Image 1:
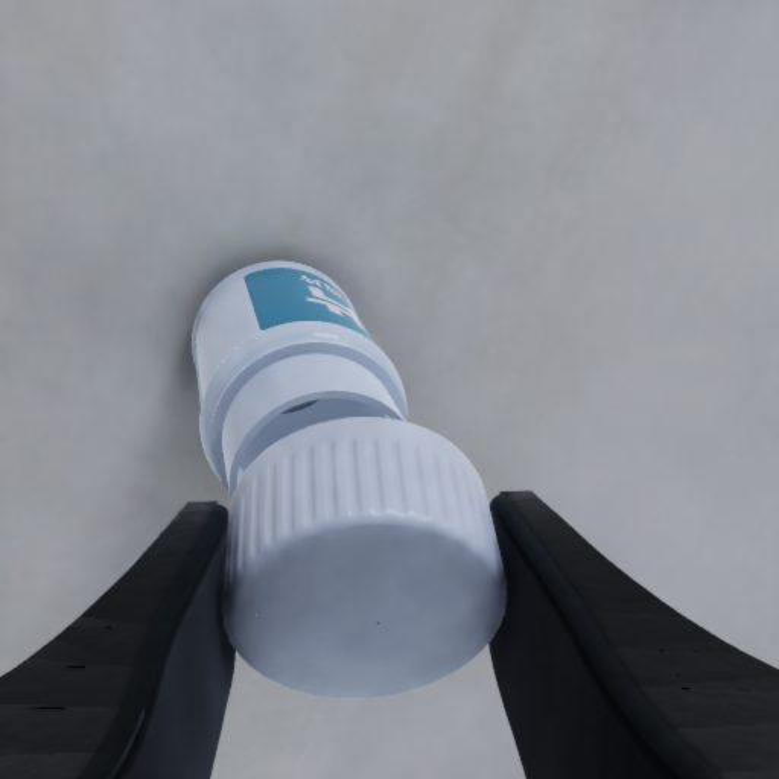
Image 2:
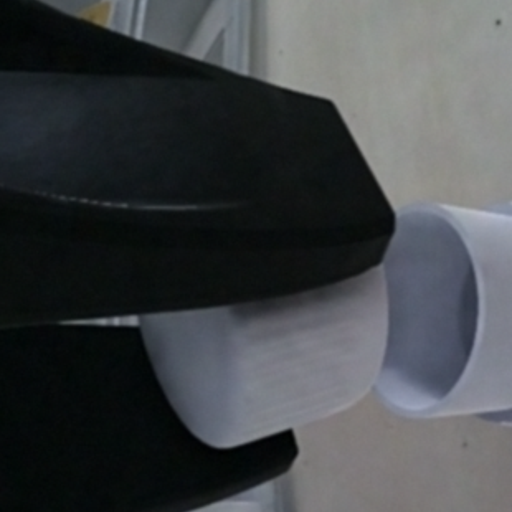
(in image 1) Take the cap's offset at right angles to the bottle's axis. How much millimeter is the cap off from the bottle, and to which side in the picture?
2 mm to the right

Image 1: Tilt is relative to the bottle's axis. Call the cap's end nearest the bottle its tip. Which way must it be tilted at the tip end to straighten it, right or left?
left

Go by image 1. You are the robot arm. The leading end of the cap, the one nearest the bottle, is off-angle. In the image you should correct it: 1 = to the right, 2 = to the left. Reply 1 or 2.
2

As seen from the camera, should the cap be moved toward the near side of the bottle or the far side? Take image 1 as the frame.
far

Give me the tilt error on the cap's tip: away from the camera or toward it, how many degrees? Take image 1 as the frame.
Toward the camera, 11°
